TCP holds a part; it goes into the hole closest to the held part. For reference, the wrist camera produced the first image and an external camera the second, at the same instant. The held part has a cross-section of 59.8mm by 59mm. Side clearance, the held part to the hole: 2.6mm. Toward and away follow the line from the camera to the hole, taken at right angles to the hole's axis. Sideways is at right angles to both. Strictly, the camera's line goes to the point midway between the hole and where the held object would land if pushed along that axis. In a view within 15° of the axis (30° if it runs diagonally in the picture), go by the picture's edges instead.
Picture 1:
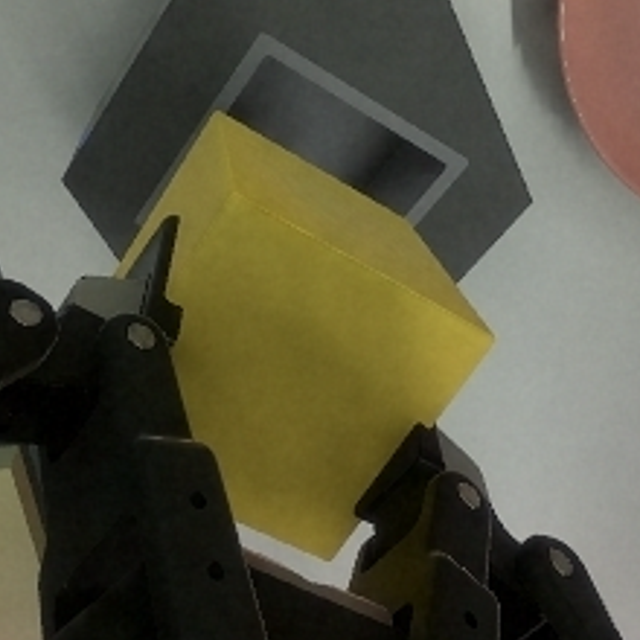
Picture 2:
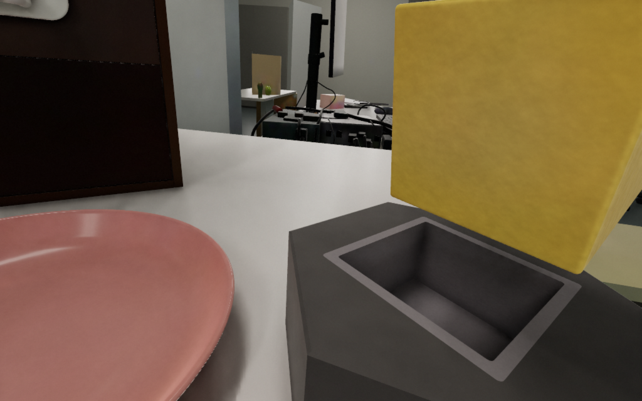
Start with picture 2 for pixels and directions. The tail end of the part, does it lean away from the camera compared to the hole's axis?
No
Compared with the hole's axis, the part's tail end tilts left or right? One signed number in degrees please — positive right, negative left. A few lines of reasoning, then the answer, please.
Leading end at (509, 194)
50 mm back along its center line: (545, 38)
If it were straight, that would be at (558, 37)
The difference has a component of 13.5 px left
At about 4.07 px/mm, that's 13.5 / 4.07 = 3.3 mm
Its tail end leans asin(3.3 / 50) = 4° that way, so its leading end points right
=> -4
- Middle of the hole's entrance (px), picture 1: (298, 192)
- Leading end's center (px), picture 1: (254, 258)
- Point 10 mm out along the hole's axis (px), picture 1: (300, 209)
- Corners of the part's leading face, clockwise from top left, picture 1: (215, 107), (408, 220), (289, 391), (98, 297)
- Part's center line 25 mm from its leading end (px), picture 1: (265, 303)
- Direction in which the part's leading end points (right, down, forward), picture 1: [-0.10, -0.28, 0.95]
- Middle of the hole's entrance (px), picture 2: (448, 269)
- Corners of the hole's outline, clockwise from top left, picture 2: (337, 256), (425, 221), (565, 283), (491, 362)
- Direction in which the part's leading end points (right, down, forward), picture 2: [0.08, 0.86, 0.50]
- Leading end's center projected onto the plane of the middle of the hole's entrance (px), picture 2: (483, 278)
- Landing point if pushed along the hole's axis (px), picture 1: (255, 190)
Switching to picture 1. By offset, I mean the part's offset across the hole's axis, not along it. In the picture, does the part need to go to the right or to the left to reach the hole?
It needs to go to the right.
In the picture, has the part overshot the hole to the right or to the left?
It has overshot to the left.
